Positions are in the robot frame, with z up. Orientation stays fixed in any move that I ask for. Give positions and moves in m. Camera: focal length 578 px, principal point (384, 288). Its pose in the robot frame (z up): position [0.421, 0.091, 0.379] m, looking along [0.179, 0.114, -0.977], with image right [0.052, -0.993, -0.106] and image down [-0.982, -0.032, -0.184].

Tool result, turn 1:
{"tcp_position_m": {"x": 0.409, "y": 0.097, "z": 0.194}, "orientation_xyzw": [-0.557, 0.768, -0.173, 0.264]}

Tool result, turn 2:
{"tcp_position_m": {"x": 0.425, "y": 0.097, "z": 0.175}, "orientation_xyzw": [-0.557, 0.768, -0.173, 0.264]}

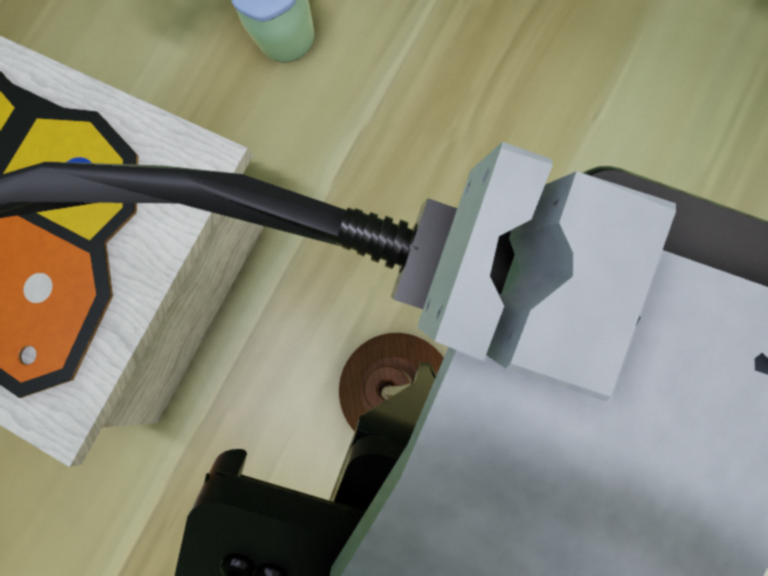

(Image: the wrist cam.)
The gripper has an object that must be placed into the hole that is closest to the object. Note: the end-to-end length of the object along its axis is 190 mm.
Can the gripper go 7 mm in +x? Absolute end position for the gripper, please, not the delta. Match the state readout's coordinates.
{"x": 0.432, "y": 0.097, "z": 0.175}
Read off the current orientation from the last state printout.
[-0.557, 0.768, -0.173, 0.264]
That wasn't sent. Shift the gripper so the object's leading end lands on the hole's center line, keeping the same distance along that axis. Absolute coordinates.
{"x": 0.427, "y": 0.098, "z": 0.175}
